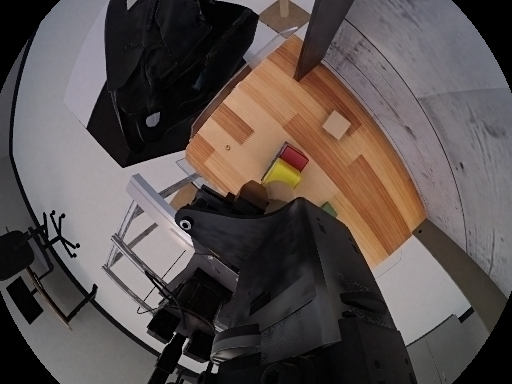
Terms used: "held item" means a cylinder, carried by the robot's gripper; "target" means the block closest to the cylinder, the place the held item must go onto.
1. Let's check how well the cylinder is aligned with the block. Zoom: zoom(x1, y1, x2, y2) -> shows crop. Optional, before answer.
zoom(230, 130, 330, 230)
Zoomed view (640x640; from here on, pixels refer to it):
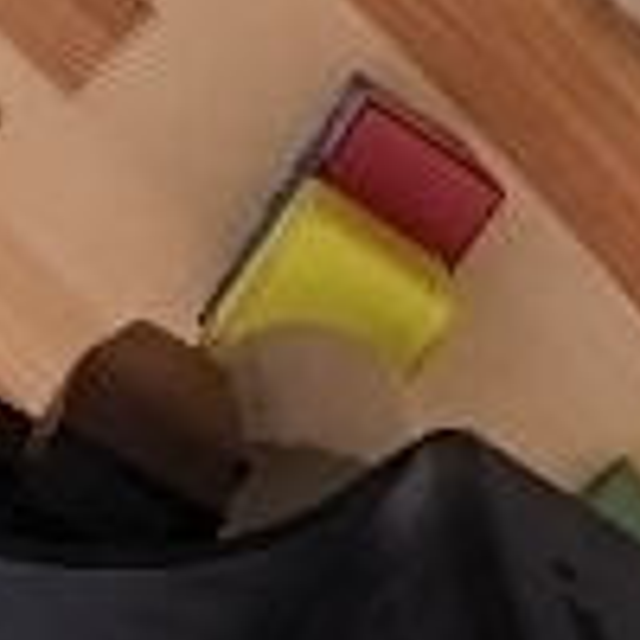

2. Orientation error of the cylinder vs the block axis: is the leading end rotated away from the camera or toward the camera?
toward

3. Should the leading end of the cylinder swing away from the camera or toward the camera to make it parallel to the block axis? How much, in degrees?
9° away

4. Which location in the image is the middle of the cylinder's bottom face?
[302, 425]

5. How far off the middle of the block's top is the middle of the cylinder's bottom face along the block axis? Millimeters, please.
Hard to tell at this size: about 23 to 42 mm. A closer look would settle it.

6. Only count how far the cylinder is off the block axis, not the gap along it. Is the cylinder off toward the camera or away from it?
away

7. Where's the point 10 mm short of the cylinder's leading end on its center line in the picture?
[299, 467]

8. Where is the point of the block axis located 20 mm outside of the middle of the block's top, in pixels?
[327, 373]

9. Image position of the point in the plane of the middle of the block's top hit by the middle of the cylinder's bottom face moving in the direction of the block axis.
[313, 348]

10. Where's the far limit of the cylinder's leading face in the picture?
[290, 520]

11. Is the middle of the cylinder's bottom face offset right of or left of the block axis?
left

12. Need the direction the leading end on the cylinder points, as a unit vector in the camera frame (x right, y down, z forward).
[0.13, -0.47, 0.87]

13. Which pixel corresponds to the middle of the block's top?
[330, 333]

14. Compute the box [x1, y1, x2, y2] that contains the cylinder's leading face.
[186, 319, 418, 521]
